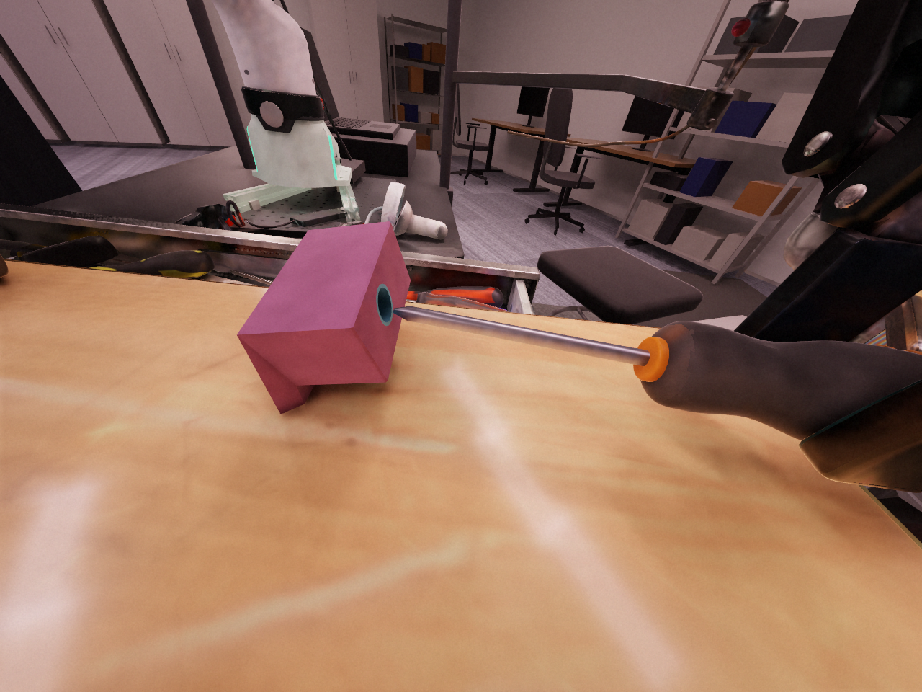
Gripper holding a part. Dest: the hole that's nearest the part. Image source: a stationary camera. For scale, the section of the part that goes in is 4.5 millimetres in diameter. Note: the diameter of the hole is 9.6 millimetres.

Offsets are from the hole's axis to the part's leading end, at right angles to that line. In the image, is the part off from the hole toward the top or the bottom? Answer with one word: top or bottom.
bottom

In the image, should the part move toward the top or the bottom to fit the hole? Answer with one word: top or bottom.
top

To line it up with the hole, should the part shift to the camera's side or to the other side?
the camera's side

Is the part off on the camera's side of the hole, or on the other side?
the other side

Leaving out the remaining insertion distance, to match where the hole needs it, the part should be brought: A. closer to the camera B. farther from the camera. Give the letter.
A

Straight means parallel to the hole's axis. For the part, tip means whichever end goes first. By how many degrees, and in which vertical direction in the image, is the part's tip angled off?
14.7° up

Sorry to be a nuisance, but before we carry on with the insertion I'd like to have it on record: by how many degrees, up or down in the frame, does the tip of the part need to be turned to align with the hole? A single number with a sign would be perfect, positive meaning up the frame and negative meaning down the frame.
-14.7°

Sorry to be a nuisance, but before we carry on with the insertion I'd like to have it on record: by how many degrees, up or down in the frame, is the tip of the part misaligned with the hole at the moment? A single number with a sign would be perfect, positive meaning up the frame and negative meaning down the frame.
+14.7°
